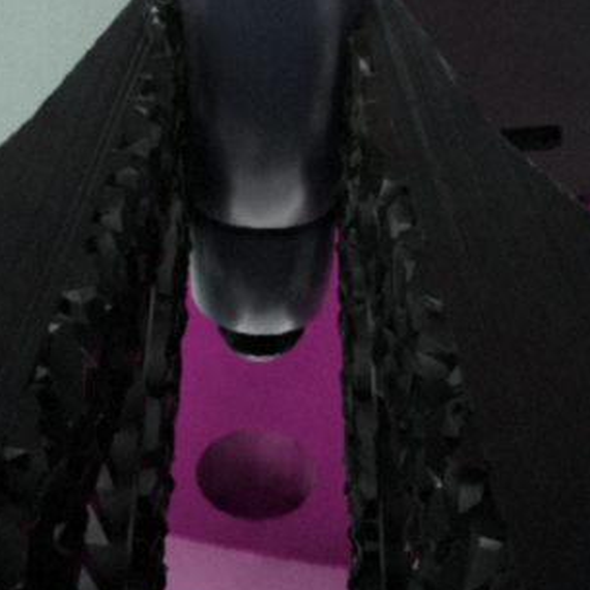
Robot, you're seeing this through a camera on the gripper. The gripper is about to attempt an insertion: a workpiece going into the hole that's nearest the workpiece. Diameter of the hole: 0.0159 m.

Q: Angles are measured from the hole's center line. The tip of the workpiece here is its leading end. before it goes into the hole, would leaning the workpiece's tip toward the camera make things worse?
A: yes
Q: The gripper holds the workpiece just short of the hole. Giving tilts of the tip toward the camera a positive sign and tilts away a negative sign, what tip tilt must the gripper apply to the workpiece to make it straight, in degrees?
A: -2°
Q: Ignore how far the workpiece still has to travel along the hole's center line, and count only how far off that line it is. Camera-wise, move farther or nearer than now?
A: Farther
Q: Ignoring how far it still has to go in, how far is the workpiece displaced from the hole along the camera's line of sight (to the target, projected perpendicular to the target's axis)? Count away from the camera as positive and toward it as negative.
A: -3 mm
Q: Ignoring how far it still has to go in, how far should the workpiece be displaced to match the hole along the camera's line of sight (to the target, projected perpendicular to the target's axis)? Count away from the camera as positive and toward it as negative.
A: +3 mm
